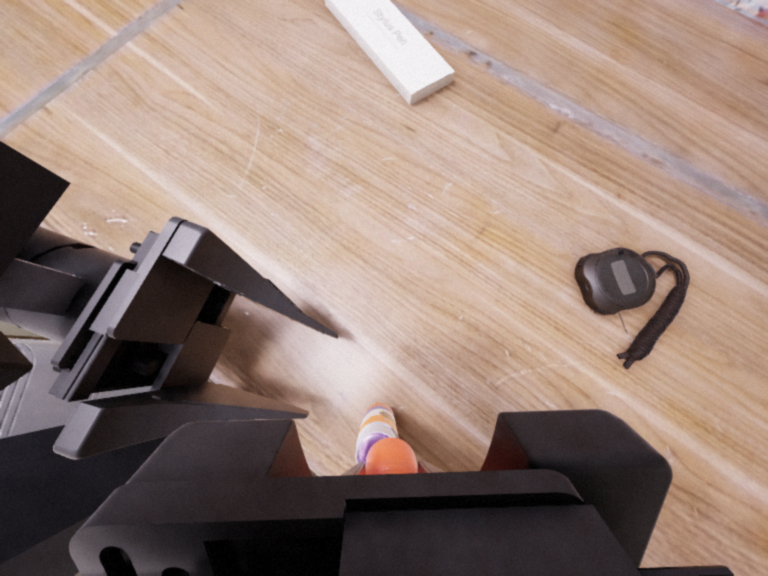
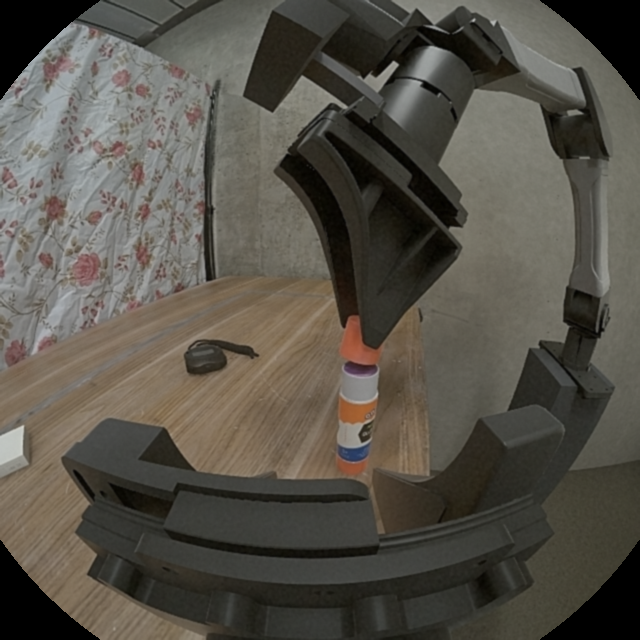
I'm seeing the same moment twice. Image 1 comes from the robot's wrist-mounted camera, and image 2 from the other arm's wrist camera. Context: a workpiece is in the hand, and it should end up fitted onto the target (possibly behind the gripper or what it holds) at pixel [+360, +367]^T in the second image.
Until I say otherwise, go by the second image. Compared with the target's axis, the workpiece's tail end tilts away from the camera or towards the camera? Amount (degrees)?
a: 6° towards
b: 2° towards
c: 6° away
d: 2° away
c

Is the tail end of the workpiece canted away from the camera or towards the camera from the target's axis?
Away

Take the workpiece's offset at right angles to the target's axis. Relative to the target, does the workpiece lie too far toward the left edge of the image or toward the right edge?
It lies too far toward the left edge.

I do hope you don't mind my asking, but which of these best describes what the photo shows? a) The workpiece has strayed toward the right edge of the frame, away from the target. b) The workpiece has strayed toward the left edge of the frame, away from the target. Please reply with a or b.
b

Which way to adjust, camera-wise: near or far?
Near.

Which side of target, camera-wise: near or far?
Far.

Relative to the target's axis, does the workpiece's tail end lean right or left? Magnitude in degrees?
11° right

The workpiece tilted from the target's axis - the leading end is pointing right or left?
Left
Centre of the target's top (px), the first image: (377, 455)
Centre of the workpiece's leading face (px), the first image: (390, 462)
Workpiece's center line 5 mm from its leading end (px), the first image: (391, 468)
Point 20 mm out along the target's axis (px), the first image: (376, 469)
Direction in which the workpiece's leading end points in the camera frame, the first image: [0.00, 0.01, 1.00]
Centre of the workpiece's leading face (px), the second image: (358, 355)
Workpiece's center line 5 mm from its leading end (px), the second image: (360, 349)
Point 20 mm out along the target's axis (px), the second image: (362, 339)
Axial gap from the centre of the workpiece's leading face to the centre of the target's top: 5 mm
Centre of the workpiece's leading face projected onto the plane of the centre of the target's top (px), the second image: (358, 362)
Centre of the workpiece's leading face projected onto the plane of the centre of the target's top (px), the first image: (390, 459)
